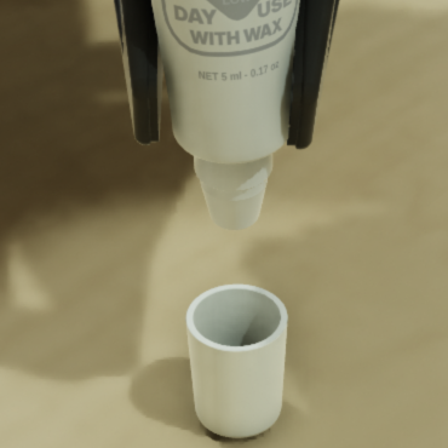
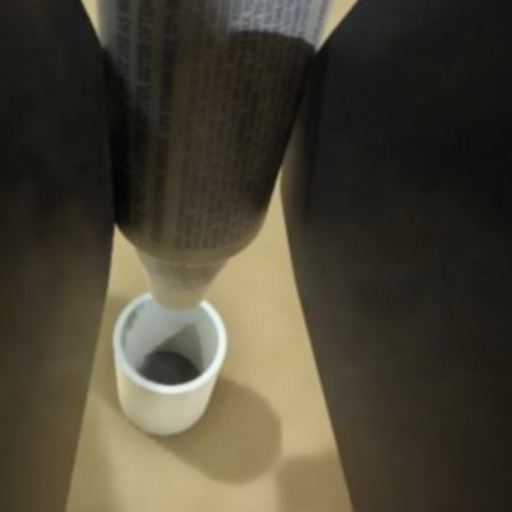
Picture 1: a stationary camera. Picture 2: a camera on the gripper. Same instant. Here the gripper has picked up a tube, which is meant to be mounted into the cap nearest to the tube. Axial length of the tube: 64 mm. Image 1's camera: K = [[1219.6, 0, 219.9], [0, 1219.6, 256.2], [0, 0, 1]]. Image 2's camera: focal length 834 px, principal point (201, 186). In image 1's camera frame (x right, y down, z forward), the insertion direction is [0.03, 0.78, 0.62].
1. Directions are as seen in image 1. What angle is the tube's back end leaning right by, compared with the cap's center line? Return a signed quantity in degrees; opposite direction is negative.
0
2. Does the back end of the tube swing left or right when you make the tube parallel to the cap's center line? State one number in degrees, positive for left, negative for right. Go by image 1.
0
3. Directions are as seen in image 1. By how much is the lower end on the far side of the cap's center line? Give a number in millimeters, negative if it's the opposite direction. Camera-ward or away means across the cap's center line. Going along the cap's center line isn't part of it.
1.5
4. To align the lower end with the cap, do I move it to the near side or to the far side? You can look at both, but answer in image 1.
Near side
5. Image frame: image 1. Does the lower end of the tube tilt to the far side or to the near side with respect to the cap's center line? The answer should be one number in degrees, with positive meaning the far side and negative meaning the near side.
5
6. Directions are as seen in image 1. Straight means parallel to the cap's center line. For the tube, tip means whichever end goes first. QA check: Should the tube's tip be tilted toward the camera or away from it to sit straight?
The tip should be tilted 5° toward the camera.
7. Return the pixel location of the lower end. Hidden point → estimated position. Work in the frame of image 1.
(234, 216)
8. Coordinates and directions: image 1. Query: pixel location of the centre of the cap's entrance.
(236, 316)
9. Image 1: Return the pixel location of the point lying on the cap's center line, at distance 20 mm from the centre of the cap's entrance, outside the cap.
(233, 207)
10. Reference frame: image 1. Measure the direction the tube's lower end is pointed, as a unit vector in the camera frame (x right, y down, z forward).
[0.04, 0.73, 0.69]
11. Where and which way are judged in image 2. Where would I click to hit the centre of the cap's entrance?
(170, 338)
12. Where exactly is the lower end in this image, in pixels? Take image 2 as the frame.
(178, 287)
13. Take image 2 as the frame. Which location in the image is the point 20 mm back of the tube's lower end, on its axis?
(193, 174)
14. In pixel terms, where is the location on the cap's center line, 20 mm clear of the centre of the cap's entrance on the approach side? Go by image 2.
(181, 264)
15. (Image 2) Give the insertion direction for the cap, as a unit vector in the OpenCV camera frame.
[-0.09, 0.57, 0.82]
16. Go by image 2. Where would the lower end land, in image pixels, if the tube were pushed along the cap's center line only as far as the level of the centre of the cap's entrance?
(168, 349)
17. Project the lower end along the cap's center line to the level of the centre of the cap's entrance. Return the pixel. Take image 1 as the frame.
(237, 309)
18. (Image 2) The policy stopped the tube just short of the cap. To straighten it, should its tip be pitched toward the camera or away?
Its tip should be pitched away from the camera.
